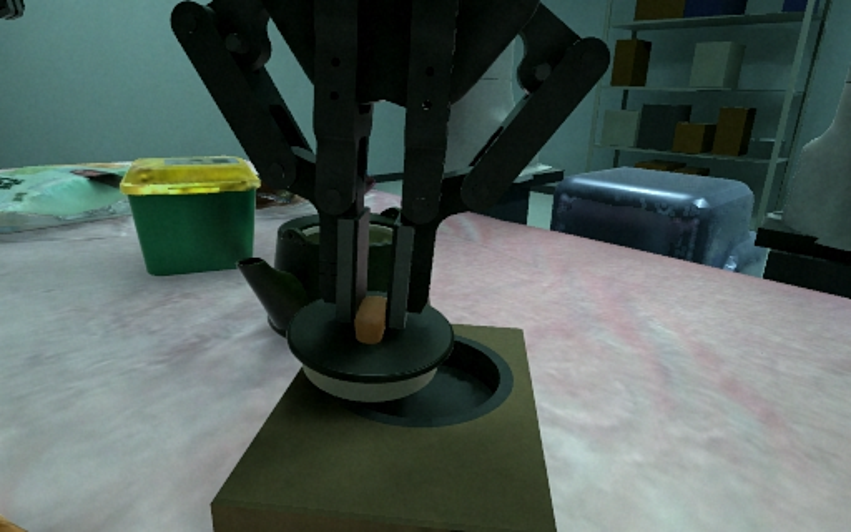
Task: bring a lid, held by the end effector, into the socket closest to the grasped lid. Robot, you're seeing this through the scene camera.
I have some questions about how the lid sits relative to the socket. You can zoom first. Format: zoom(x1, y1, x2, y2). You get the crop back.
zoom(140, 52, 620, 532)
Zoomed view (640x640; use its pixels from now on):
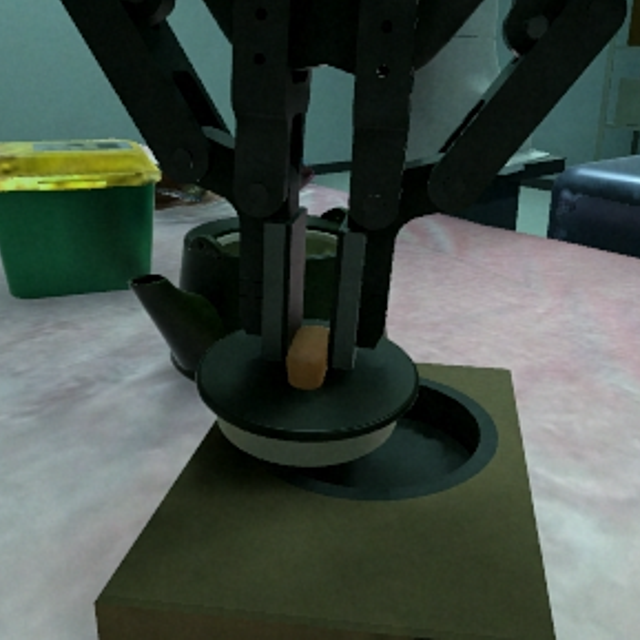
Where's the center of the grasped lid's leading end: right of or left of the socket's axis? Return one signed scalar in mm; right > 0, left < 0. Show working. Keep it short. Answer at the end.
Bottom at (307, 410), socket at (371, 425)
Gap along the axis ≈ 4.0 mm
Pushed straight in, it lands at (307, 423)
Its miss has a component of 63.8 px left
Scale that way ≈ 3.62 px/mm
Offset = 63.8 / 3.62 = 17.6 mm
Answer: -17.6
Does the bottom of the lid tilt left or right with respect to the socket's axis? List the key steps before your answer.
Bottom at (307, 410)
20 mm back along its center line: (310, 347)
If it were straight, that would be at (307, 343)
The difference has a component of 3.4 px right
At about 3.8 px/mm, that's 3.4 / 3.8 = 0.9 mm
Its rear end leans asin(0.9 / 20) = 3° that way, so its bottom points left
Answer: Left
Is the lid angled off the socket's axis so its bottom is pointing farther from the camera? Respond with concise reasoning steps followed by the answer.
Bottom at (307, 410)
20 mm back along its center line: (310, 347)
If it were straight, that would be at (307, 343)
The difference has a component of 2.9 px closer to the camera
At about 1.51 px/mm, that's 2.9 / 1.51 = 1.9 mm
Its rear end leans asin(1.9 / 20) = 5° that way, so its bottom points farther from the camera
Answer: Yes
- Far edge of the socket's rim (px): (368, 377)
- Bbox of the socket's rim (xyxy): [262, 377, 480, 488]
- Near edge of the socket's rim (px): (376, 488)
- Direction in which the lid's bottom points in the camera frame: [-0.08, 0.91, 0.40]
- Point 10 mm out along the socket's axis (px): (372, 392)
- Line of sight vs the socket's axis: 60°
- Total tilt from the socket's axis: 6°
